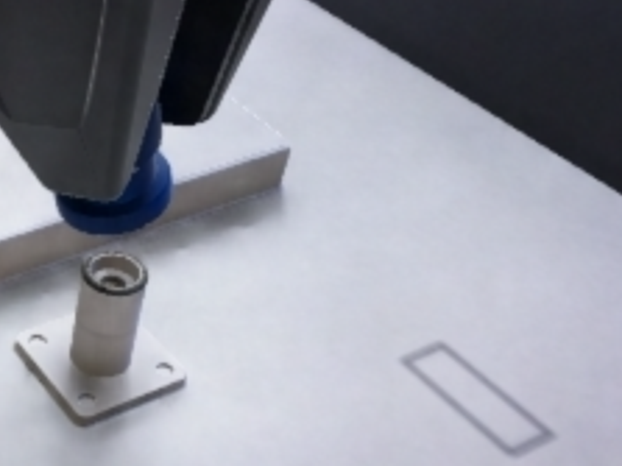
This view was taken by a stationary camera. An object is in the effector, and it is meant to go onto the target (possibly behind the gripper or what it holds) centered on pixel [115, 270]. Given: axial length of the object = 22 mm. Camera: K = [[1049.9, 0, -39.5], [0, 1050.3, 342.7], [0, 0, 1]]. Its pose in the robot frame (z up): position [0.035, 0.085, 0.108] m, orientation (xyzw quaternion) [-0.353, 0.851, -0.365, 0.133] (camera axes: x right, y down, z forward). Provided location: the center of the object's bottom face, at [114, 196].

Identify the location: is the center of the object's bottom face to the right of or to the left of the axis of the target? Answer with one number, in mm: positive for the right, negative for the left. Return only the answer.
-2
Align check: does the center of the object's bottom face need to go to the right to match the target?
Yes
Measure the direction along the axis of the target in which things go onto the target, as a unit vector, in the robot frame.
[0.00, 0.00, -1.00]
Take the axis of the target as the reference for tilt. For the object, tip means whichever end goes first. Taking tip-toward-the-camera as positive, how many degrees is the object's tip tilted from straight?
-10 degrees
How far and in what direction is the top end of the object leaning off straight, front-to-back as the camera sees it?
10° toward the camera
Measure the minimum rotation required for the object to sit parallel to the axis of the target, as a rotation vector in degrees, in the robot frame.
[15, -6, 0]
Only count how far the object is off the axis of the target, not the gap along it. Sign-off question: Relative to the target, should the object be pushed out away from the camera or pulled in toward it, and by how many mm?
In toward the camera, 1 mm
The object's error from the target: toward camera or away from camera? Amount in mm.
Away from camera, 1 mm.
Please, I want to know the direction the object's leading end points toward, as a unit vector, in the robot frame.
[-0.10, -0.26, -0.96]
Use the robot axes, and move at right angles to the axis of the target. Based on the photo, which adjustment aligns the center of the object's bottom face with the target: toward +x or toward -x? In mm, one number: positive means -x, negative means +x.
+2
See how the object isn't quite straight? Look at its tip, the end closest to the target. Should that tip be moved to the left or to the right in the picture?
Left
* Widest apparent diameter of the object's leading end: 118 px
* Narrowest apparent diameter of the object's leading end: 80 px
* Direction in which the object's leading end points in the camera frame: [0.22, 0.61, 0.76]
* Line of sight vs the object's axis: 46°
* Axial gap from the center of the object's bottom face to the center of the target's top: 10 mm
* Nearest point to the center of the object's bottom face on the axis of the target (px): [126, 205]
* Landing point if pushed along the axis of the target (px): [103, 261]
